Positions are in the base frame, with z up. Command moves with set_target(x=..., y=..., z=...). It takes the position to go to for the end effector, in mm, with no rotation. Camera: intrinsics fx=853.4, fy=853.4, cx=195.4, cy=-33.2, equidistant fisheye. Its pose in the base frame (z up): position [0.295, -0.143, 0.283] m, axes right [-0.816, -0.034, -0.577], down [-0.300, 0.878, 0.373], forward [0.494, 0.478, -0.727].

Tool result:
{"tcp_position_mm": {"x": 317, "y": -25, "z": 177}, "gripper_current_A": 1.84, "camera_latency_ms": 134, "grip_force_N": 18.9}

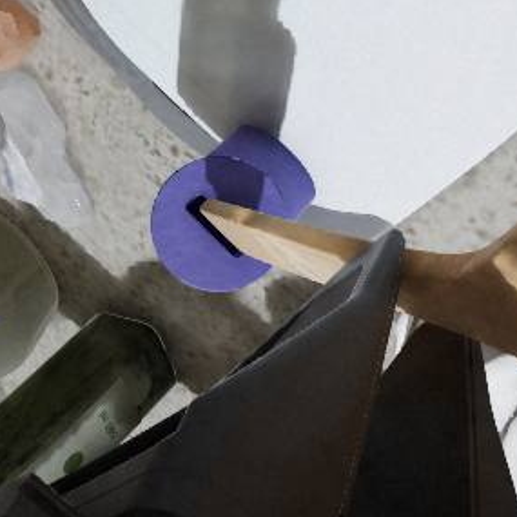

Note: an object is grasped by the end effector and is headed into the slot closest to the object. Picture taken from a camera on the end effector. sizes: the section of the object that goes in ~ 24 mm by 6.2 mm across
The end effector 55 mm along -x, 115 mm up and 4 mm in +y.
set_target(x=262, y=-21, z=292)

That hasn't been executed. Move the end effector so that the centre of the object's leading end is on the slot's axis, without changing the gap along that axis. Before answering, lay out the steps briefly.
Now at {"x": 317, "y": -25, "z": 177}
Move by {"x": 2, "y": 0, "z": 1}
x: 317 + 2 = 319
y: -25 + 0 = -25
z: 177 + 1 = 178
So: set_target(x=319, y=-25, z=178)
